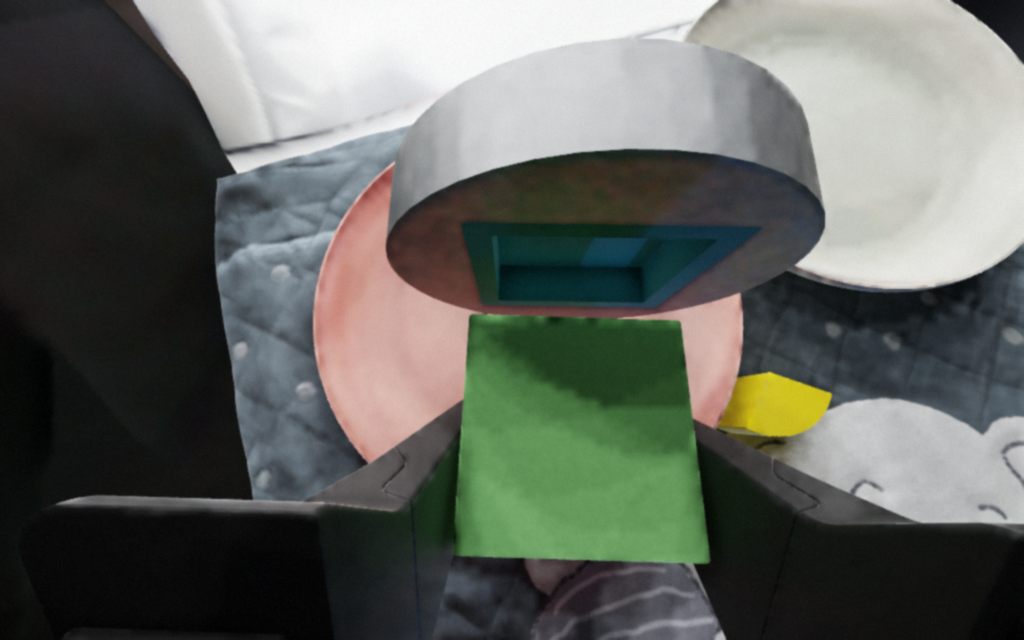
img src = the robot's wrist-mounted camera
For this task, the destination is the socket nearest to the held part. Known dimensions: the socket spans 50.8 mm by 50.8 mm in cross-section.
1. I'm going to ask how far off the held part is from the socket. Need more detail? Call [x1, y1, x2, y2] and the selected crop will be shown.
[390, 80, 830, 520]
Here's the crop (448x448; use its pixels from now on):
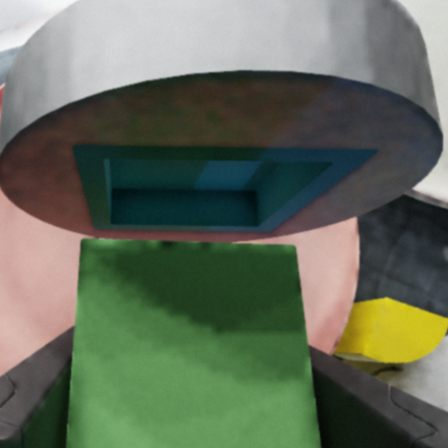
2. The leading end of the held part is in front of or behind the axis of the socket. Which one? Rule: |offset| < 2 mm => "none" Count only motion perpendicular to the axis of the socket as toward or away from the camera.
behind
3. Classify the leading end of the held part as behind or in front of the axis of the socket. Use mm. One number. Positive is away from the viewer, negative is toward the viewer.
6.2
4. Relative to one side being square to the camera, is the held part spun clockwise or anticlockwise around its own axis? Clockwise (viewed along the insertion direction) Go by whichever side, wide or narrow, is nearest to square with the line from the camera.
clockwise
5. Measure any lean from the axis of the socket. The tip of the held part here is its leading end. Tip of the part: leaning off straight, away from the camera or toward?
Away
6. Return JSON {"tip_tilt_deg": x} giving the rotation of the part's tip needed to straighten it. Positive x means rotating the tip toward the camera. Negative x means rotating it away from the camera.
{"tip_tilt_deg": 6}
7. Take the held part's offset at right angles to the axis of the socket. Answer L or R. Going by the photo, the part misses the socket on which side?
L
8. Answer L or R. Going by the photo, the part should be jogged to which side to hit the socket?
R
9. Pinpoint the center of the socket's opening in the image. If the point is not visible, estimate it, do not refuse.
[197, 200]
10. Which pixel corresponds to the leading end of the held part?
[174, 270]
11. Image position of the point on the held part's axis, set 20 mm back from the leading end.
[175, 341]
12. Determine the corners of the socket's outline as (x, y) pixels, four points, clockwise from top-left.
[103, 158], [334, 162], [258, 226], [110, 224]
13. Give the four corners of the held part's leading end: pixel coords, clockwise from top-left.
[80, 237], [297, 243], [236, 292], [93, 287]
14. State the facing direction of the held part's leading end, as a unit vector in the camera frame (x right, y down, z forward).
[0.03, -0.94, 0.34]
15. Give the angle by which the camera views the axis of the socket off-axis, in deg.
70°
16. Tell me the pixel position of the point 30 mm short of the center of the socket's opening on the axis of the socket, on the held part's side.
[201, 307]
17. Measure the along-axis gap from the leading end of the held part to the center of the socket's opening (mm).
18.8 mm
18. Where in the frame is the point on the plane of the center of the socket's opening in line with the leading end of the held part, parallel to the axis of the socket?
[173, 208]
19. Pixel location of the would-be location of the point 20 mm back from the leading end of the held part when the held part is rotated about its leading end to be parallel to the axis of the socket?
[175, 341]
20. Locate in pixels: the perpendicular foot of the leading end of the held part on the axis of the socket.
[199, 265]
